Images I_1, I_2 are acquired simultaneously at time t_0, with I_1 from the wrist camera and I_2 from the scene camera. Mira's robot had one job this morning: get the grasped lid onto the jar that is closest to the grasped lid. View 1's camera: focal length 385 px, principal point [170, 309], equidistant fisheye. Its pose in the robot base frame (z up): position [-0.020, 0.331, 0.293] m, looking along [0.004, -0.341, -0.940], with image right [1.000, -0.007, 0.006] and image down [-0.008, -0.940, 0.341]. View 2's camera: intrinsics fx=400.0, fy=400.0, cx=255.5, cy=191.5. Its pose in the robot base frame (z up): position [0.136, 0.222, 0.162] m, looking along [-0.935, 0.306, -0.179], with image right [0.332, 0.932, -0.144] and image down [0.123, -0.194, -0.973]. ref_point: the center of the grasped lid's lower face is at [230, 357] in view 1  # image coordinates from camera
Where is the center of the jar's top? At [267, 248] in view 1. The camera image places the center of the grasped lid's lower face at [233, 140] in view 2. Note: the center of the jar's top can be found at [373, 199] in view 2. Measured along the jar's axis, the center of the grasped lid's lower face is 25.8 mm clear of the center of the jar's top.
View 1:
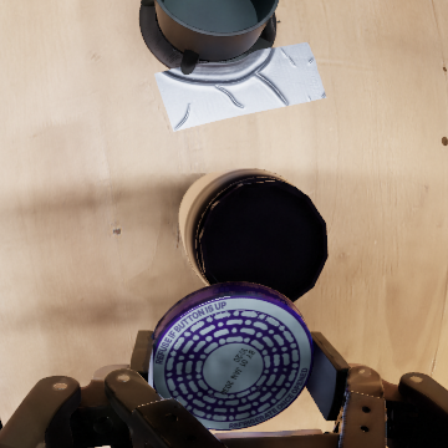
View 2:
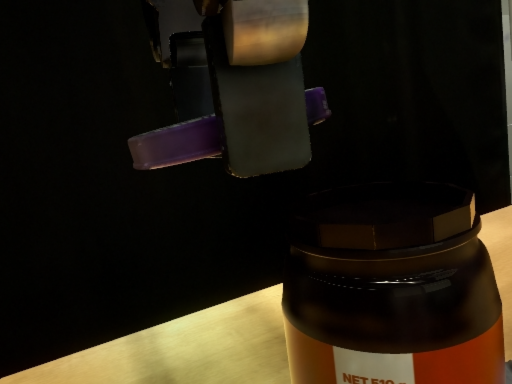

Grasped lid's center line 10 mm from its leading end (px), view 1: [234, 371]
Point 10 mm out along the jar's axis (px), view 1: [273, 252]
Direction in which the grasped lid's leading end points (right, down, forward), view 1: [0.00, -0.45, 0.89]
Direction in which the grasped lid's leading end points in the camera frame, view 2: [0.26, 0.94, 0.21]
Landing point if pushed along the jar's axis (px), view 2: [244, 214]
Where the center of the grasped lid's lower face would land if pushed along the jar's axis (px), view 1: [222, 332]
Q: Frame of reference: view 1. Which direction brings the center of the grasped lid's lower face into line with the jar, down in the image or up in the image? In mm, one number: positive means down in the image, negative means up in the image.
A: -40.0
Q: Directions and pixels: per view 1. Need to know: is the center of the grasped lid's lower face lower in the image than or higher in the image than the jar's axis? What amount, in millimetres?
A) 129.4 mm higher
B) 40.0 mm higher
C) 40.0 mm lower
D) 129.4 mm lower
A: C
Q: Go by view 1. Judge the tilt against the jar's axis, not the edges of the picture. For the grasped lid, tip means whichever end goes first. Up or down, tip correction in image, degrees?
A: Down 7°
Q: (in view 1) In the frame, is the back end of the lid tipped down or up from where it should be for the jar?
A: down
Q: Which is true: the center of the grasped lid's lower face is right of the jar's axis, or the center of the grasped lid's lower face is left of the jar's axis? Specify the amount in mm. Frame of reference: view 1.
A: 18.5 mm left
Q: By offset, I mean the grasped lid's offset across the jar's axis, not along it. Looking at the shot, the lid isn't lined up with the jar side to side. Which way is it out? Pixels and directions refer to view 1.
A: Left
